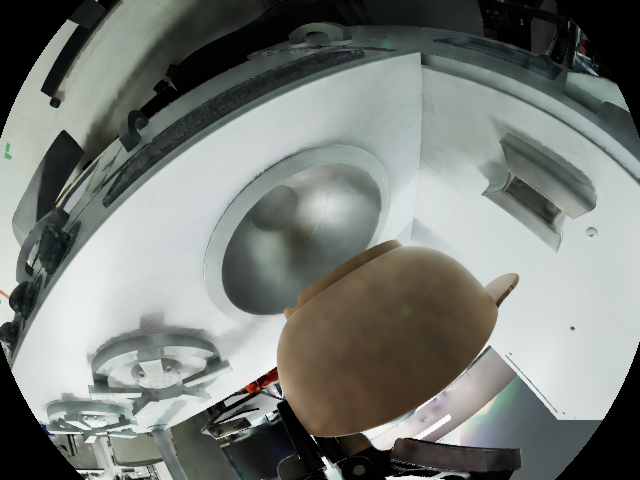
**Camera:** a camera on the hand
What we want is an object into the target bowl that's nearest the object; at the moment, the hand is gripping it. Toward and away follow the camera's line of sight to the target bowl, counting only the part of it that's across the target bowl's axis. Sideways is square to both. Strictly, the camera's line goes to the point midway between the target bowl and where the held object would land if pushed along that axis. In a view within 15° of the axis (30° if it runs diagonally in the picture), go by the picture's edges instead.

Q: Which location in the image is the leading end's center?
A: (343, 280)
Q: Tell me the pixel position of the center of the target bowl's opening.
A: (313, 253)
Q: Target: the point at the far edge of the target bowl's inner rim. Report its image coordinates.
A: (339, 282)
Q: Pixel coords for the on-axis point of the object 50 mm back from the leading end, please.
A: (391, 355)
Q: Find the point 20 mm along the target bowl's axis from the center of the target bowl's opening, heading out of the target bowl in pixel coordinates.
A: (328, 270)
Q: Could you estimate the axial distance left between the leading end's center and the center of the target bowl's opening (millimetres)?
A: 45.4 mm
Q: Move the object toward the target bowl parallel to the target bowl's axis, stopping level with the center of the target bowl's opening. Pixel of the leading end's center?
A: (300, 233)
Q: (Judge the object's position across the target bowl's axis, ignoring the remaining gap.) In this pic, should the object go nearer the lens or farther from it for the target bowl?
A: Farther
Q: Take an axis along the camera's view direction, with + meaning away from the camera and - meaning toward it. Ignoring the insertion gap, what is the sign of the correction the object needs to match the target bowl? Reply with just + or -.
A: +
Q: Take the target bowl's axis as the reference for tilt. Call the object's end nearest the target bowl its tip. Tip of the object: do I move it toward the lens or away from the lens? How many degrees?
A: Away from the lens, 14°
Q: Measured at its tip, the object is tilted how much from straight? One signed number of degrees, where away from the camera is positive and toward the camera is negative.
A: -14°
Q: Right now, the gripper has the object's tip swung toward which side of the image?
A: Right
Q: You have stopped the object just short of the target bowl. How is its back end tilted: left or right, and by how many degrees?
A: Left, 9°
